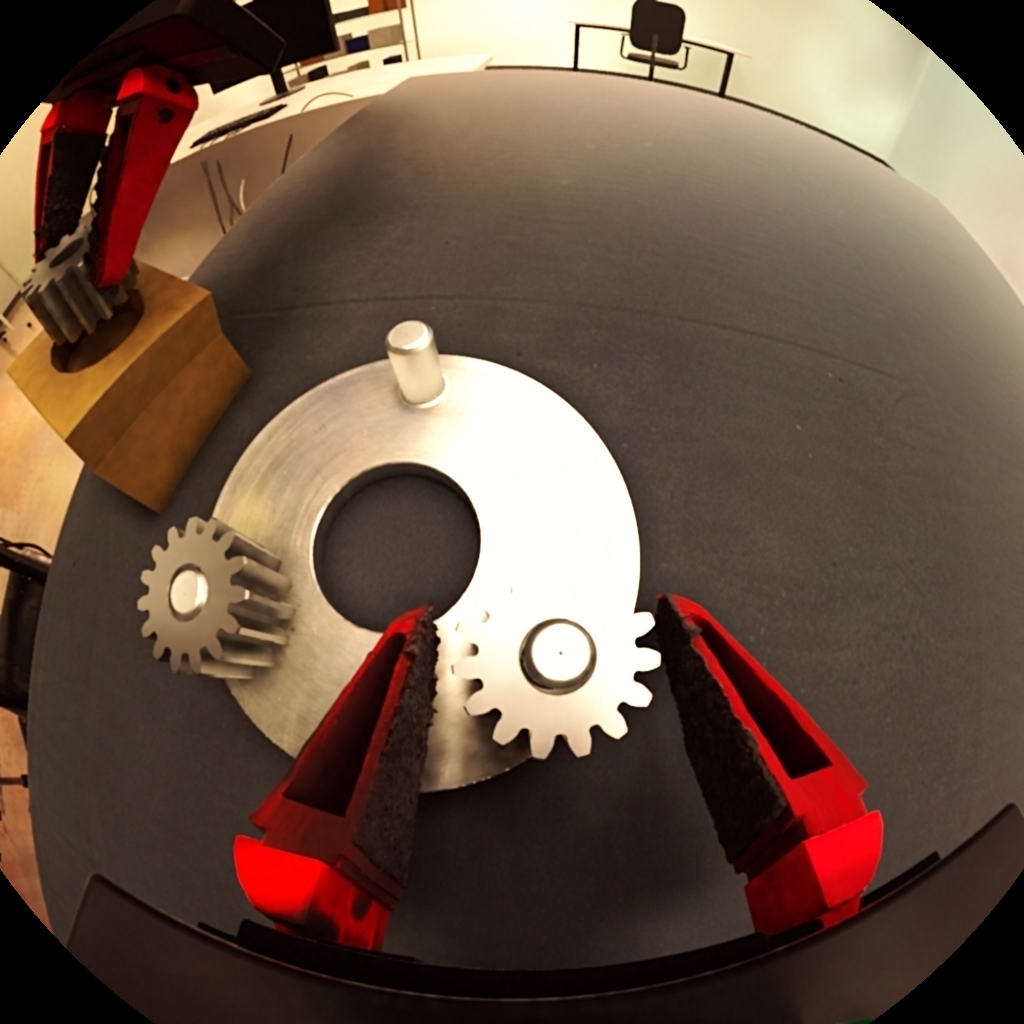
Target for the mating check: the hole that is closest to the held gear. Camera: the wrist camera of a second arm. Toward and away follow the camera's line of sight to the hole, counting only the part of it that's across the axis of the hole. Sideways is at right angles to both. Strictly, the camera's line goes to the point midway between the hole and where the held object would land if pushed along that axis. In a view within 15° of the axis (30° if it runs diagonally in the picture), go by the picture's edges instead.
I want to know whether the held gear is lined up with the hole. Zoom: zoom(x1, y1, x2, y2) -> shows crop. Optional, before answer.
zoom(0, 220, 210, 430)
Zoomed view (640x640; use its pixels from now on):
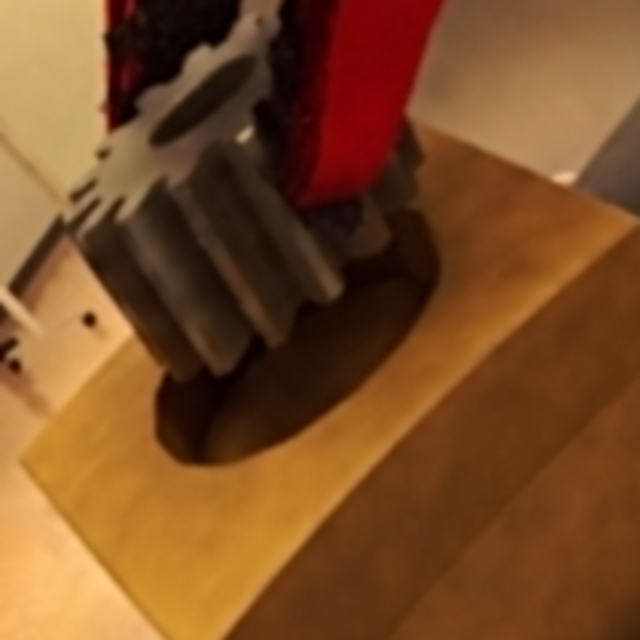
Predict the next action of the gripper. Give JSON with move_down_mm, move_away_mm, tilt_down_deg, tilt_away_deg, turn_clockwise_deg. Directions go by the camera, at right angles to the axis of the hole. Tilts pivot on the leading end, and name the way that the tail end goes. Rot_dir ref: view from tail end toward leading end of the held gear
{"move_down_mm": 3.5, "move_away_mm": -8.2, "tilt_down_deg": -5, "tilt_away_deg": -3, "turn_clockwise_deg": 0}
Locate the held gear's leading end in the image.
[286, 250]
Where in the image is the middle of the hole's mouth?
[292, 325]
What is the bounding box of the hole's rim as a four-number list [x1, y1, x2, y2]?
[154, 205, 442, 465]
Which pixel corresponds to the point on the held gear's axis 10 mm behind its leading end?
[253, 193]
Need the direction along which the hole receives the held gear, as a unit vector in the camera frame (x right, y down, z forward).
[-0.28, 0.39, 0.87]
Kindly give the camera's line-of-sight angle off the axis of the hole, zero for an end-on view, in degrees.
59.0
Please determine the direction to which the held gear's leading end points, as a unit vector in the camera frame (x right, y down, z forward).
[-0.19, 0.38, 0.91]
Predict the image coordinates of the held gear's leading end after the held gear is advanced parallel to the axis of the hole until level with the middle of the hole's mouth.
[301, 281]
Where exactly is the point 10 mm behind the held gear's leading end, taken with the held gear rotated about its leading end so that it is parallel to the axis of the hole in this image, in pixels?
[259, 190]
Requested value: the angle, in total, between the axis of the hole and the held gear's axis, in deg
5.9
